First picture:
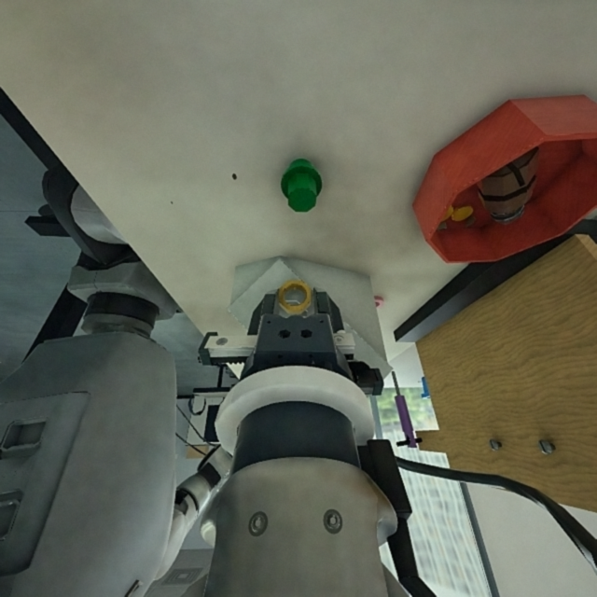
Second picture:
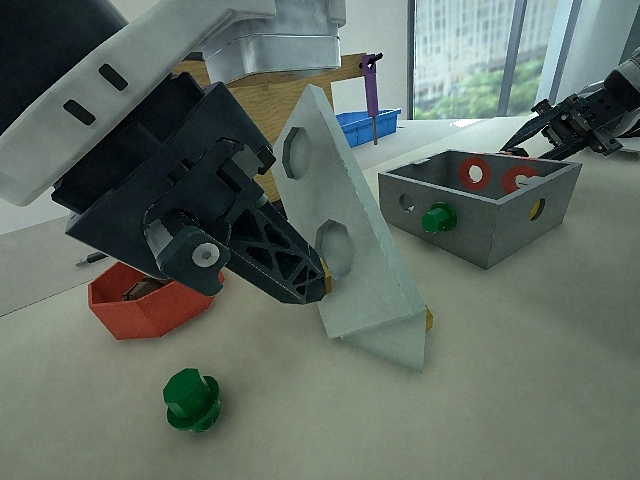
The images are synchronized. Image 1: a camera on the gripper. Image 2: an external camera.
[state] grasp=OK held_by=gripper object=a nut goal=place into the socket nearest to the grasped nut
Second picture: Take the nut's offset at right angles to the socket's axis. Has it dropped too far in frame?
Yes
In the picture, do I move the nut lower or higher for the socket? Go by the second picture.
Move it higher in the picture.
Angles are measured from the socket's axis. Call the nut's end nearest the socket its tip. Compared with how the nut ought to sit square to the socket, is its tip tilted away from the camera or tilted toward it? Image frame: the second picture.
Toward it
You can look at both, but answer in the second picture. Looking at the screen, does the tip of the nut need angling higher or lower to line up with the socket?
Lower
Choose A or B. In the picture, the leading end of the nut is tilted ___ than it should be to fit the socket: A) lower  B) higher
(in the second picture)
B
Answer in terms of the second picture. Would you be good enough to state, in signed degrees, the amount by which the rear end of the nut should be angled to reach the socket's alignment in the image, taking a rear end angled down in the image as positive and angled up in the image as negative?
-13°
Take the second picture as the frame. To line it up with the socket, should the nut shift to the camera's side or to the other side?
the camera's side
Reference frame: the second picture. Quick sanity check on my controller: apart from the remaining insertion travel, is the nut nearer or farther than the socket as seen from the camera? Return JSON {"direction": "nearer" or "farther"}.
{"direction": "farther"}
